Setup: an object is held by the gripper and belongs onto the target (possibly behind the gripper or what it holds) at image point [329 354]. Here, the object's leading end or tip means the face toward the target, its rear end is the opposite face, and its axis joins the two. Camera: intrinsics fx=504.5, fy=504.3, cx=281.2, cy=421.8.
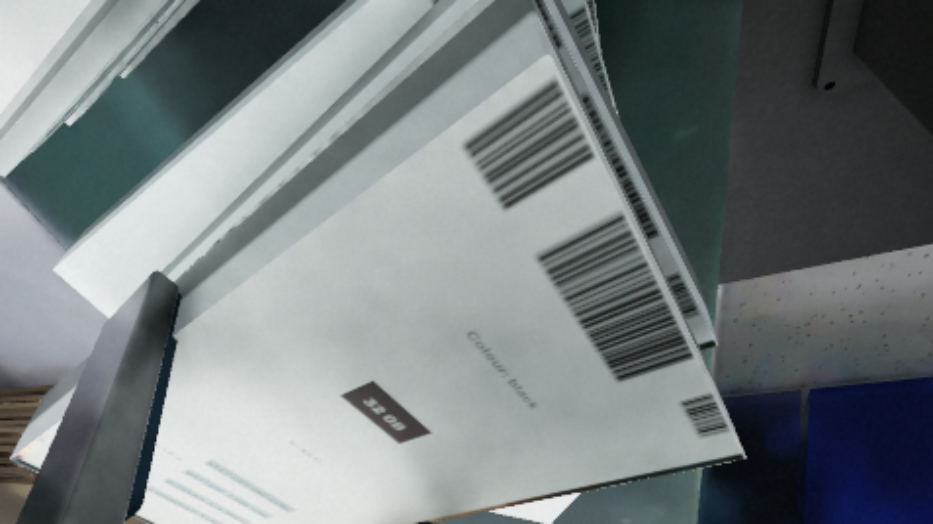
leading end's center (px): [309, 382]
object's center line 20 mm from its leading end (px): [298, 445]
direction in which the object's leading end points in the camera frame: [0.16, -0.81, 0.56]
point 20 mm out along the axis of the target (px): [314, 409]
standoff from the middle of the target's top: 13 mm
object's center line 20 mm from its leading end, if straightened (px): [291, 443]
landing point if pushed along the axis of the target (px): [319, 348]
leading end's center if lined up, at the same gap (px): [320, 388]

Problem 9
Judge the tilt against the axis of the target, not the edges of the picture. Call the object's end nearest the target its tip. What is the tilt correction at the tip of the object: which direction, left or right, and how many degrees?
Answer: Right, 5°

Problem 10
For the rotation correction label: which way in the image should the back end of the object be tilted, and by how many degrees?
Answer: Left, 5°

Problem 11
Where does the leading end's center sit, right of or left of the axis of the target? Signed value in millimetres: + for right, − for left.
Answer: -3

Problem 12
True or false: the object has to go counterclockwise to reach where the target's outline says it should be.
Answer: True.

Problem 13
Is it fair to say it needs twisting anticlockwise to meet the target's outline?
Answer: Yes
